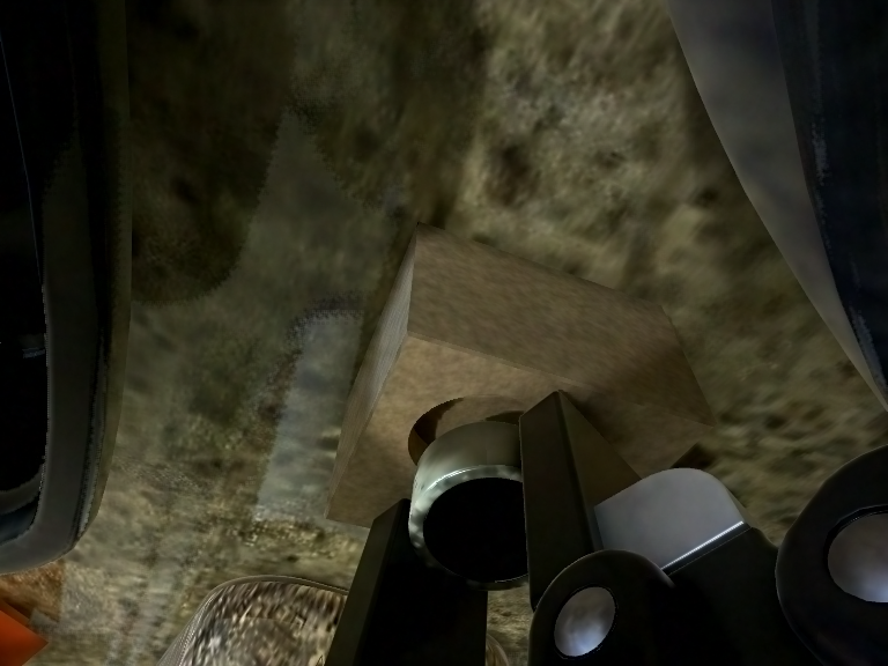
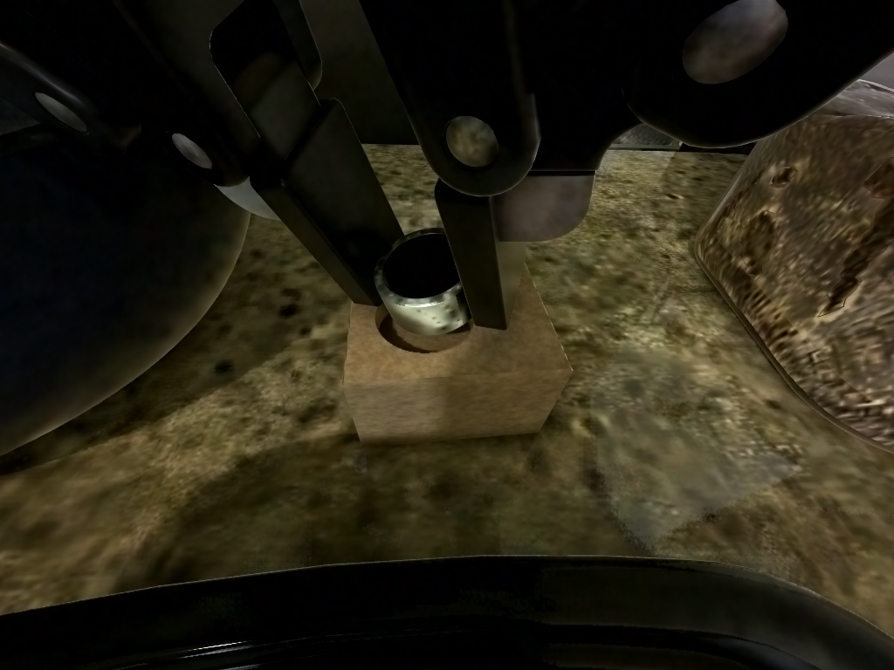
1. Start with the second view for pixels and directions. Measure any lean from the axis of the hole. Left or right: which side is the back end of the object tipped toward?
Left

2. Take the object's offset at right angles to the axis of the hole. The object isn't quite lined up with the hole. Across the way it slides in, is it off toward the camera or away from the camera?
away

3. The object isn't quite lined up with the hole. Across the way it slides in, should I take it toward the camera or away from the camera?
toward

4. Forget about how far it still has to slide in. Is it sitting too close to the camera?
No

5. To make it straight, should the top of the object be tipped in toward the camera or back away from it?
It should be tipped 8.0 degrees back away from the camera.

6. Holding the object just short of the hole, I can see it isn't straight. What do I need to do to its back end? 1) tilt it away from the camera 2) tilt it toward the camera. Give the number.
1

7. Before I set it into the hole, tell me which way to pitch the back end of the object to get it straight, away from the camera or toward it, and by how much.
Away from the camera by 8.0°

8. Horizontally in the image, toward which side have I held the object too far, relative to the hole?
The right.

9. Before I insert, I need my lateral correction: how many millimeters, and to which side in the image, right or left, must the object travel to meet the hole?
2.6 mm, left

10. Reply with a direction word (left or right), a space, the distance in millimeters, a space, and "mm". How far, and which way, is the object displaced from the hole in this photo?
right 2.6 mm
